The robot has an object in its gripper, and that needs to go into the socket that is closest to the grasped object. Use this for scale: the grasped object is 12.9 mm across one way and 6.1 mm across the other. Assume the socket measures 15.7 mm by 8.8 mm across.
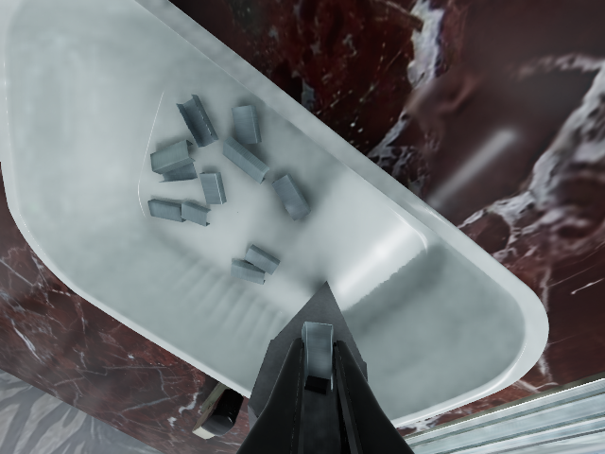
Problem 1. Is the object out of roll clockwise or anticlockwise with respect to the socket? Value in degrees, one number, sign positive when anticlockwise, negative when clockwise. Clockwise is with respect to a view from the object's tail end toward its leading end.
-3
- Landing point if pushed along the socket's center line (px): [318, 387]
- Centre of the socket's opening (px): [312, 380]
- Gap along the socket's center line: 0.004 m
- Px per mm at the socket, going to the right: 2.1
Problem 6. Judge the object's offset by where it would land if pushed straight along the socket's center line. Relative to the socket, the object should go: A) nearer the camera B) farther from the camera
B
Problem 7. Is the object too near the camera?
Yes
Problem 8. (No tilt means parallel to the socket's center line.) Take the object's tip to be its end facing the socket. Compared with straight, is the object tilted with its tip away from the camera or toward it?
It's tilted with its tip toward the camera.
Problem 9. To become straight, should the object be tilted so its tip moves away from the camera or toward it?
It should be tilted so its tip moves away from the camera.
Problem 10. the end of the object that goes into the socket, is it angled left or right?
right
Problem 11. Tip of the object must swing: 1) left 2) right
1
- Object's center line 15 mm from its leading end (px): [318, 355]
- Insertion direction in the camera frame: [-0.07, 0.89, 0.45]
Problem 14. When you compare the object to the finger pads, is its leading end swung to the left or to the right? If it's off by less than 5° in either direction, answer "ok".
ok
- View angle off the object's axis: 41°
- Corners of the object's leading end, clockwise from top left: [307, 374], [333, 379], [332, 391], [304, 386]
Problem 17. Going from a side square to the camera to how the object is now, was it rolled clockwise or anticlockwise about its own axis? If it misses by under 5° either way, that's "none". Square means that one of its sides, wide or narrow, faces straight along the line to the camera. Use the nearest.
Clockwise
